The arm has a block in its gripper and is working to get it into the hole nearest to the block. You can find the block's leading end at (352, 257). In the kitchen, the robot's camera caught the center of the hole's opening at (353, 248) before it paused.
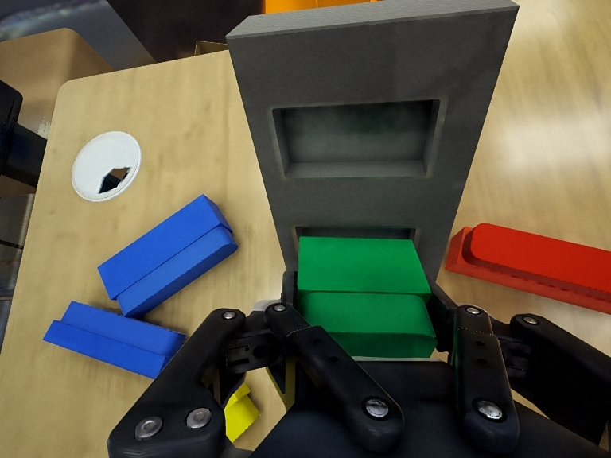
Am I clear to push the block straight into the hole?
Not yet. Tilt the block's rear end 8° left and 6° to the far side, pivoting on its leading end. Twist it 8° counterclockwise, as seen from its rear end. Then slide it straight in.
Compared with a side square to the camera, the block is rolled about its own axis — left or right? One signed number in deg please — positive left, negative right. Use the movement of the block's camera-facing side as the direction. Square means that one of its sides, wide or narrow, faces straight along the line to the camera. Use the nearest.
-13
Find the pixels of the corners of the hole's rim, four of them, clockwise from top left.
(294, 226), (416, 228), (408, 268), (302, 264)
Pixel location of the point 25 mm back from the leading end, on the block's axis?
(357, 291)
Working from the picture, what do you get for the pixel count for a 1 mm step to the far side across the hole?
1.1
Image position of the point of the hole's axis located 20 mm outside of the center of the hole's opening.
(352, 275)
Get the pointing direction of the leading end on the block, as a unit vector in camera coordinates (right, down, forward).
[0.02, -0.63, 0.77]
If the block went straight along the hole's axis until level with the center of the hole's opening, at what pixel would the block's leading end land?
(352, 248)
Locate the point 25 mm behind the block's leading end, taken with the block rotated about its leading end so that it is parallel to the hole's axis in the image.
(350, 293)
